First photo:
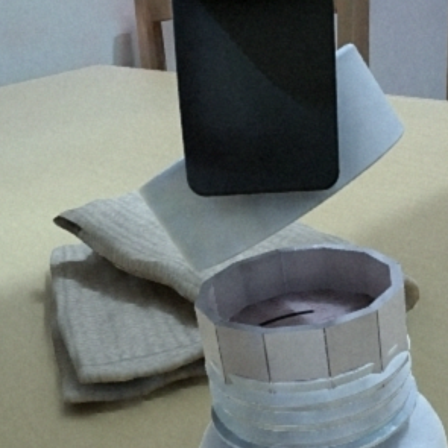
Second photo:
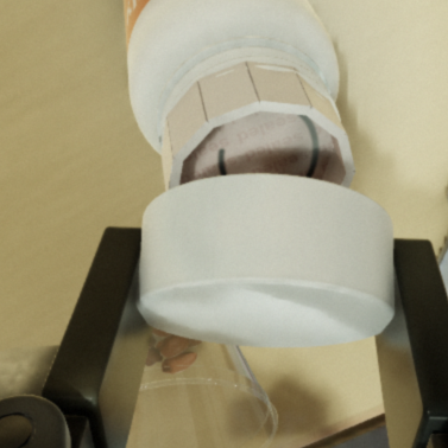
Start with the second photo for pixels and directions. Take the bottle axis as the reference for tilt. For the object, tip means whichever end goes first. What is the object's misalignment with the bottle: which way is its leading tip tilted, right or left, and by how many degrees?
Right, 17 degrees

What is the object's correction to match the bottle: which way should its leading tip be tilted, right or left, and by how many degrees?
Left, 17 degrees

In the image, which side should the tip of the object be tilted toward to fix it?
Left

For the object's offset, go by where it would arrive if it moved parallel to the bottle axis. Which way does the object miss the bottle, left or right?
left

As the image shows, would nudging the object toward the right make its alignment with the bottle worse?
No

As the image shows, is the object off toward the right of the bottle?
No

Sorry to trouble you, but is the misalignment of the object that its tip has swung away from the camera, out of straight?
No

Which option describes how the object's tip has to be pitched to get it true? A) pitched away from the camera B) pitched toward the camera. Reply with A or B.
A

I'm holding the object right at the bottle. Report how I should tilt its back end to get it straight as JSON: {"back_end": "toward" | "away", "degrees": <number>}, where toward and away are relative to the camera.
{"back_end": "toward", "degrees": 21}

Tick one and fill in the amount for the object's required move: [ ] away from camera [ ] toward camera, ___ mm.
Away from camera, 2 mm

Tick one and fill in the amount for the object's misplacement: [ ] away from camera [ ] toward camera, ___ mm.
Toward camera, 2 mm
